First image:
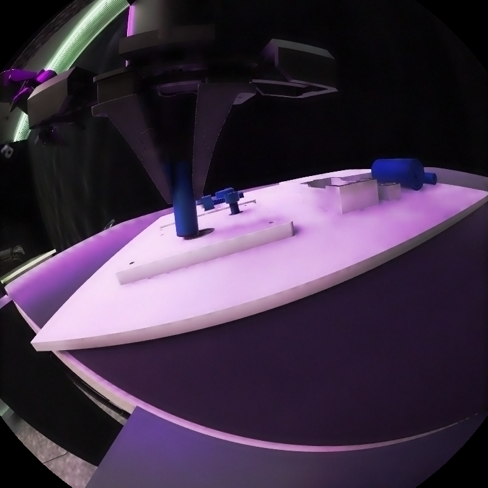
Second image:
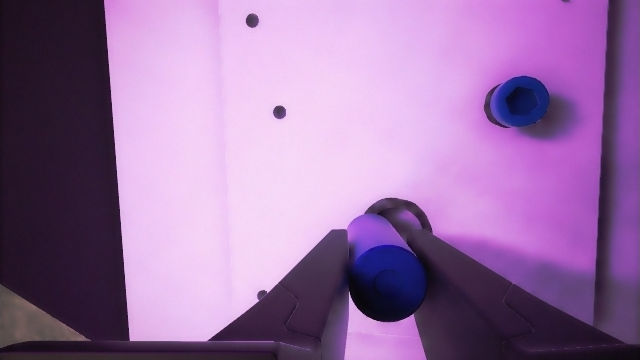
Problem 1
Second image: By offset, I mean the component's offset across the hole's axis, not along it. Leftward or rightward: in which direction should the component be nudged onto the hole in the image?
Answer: Rightward

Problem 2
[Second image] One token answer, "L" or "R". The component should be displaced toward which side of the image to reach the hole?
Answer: R

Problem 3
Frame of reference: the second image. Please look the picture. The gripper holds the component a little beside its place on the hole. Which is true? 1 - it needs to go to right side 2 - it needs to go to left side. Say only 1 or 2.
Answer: 1

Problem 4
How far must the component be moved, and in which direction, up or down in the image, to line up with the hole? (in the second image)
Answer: 1.3 mm up

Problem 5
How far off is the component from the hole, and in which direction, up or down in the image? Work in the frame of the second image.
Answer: 1.3 mm down

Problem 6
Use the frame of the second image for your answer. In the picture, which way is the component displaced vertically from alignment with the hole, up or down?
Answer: Down

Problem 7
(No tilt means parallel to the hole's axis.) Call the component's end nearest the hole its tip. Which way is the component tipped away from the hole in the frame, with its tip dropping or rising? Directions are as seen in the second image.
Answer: dropping

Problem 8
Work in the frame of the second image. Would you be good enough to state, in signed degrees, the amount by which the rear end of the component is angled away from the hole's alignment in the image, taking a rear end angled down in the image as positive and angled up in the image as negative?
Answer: -4°

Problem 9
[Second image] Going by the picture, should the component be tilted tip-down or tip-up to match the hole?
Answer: tip-up

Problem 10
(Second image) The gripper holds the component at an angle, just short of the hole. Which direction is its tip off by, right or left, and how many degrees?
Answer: Left, 10 degrees

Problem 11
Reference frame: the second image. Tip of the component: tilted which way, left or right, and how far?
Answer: 10° to the left

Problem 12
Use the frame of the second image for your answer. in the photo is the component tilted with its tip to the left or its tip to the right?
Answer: left
